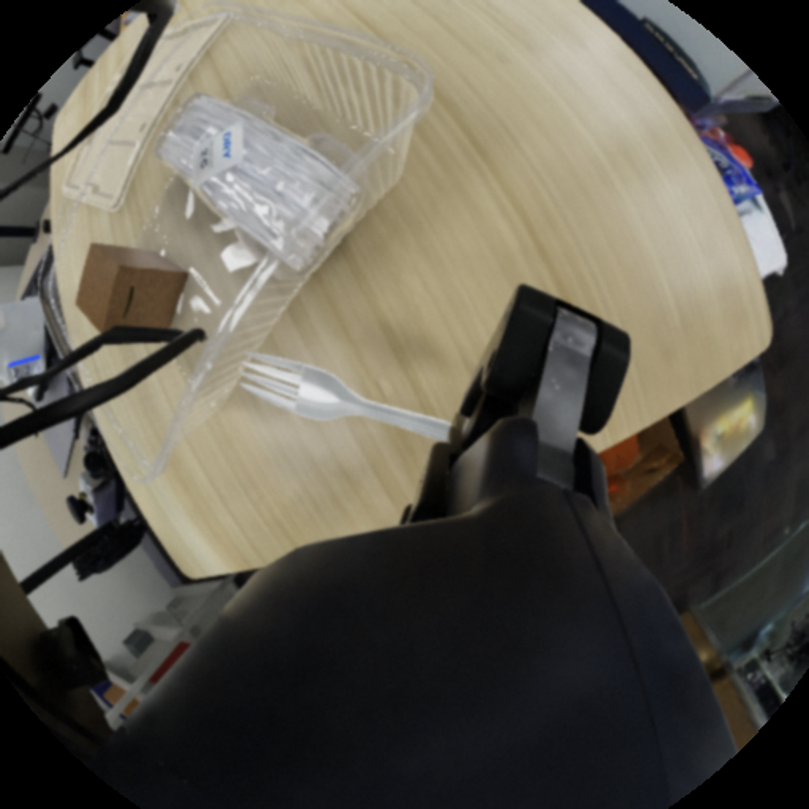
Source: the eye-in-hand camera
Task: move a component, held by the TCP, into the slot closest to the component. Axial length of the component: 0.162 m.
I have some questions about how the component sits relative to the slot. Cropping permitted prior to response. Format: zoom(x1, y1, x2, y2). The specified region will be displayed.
zoom(110, 190, 470, 550)
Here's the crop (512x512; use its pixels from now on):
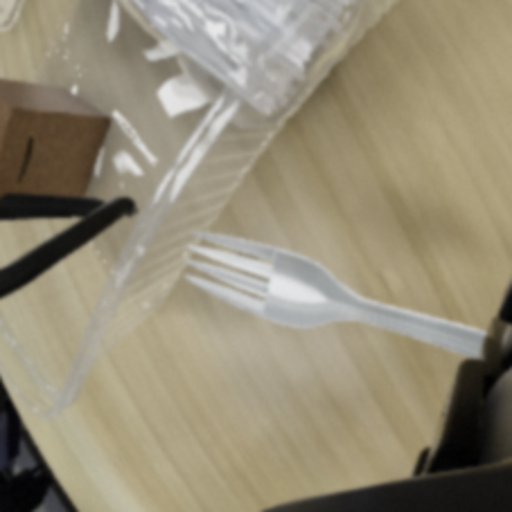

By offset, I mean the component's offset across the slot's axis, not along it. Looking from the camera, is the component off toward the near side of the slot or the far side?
Near side

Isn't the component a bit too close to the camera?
Yes

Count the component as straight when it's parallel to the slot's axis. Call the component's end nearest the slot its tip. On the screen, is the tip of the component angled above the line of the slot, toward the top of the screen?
No

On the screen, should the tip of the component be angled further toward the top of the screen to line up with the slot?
Yes
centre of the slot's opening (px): (26, 160)
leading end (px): (186, 253)
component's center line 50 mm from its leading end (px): (306, 293)
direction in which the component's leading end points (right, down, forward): [-0.95, -0.31, 0.00]
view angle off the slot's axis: 40.2°
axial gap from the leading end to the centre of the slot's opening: 124 mm
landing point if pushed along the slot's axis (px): (25, 130)
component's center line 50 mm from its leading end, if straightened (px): (291, 325)
